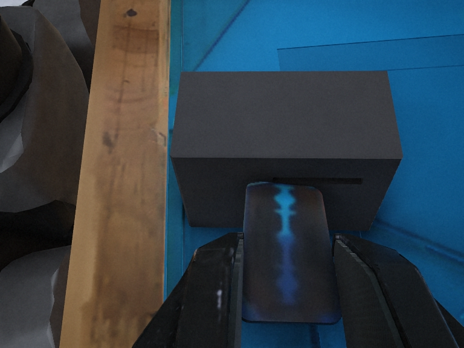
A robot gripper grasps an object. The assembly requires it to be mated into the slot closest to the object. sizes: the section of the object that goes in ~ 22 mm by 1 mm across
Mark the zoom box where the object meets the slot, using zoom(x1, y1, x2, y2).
zoom(130, 78, 400, 348)
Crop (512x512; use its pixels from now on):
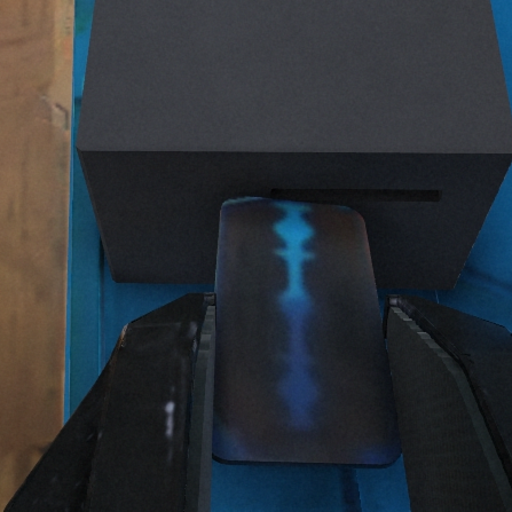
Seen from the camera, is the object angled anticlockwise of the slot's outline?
No
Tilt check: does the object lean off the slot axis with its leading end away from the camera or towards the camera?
away
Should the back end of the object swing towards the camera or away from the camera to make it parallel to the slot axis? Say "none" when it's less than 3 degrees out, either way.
away
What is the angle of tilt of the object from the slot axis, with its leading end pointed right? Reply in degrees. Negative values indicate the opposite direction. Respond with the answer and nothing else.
-0.8
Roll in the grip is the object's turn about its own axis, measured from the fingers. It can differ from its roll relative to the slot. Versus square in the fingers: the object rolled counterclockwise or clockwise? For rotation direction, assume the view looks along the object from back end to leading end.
clockwise
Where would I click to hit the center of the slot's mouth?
(355, 195)
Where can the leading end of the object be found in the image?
(292, 201)
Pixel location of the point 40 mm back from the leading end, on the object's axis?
(300, 460)
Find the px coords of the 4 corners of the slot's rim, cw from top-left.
(270, 188), (443, 189), (439, 201), (270, 200)
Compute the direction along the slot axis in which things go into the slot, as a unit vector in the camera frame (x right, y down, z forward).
[0.04, -0.85, 0.53]
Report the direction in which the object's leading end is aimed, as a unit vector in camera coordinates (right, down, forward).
[0.06, -0.70, 0.71]
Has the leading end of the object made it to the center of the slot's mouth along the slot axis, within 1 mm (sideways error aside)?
yes
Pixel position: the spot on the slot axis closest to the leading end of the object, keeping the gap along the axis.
(355, 201)
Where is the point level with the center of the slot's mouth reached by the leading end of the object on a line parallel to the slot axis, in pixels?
(292, 196)
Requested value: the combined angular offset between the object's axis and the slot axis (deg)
12.9 degrees
